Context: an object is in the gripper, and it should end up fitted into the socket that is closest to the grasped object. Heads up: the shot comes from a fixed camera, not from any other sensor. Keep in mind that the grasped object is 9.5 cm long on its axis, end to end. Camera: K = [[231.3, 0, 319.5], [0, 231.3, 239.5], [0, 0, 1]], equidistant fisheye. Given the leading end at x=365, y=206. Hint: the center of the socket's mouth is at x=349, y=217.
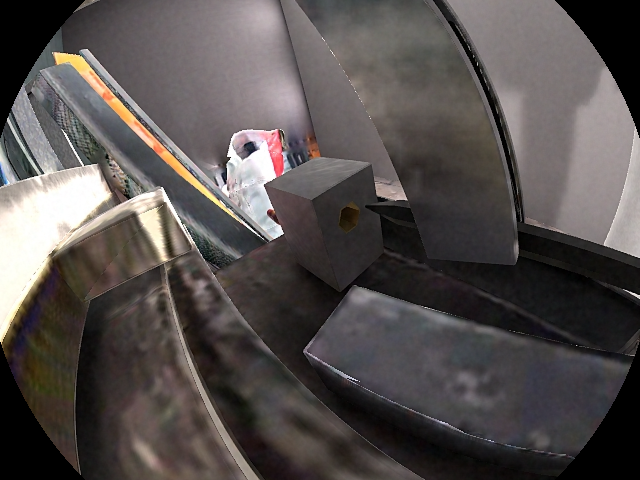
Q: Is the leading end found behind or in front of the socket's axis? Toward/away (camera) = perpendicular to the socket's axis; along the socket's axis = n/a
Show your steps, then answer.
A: Leading end at x=365, y=206, socket at x=349, y=217
Gap along the axis ≈ 3.3 mm
Pushed straight in, it lands at x=358, y=203
Its miss has a component of 4.3 px away from the viewer
Scale that way ≈ 1.84 px/mm
Offset = 4.3 / 1.84 = 2.3 mm
Answer: Behind

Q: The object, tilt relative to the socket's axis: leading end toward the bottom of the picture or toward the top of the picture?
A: Down

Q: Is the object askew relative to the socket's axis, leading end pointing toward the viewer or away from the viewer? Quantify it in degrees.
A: 2° away

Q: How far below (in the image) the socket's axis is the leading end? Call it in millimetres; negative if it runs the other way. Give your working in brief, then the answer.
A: Leading end at x=365, y=206, socket at x=349, y=217
Gap along the axis ≈ 3.3 mm
Pushed straight in, it lands at x=358, y=203
Its miss has a component of 15.9 px toward the top of the picture
Scale that way ≈ 2.84 px/mm
Offset = 15.9 / 2.84 = 5.6 mm
Answer: -5.6

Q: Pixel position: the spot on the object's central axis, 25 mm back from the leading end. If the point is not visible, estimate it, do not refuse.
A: x=431, y=218

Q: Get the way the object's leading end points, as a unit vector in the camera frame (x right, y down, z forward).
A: [-0.63, -0.23, 0.75]

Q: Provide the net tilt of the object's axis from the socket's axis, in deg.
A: 6
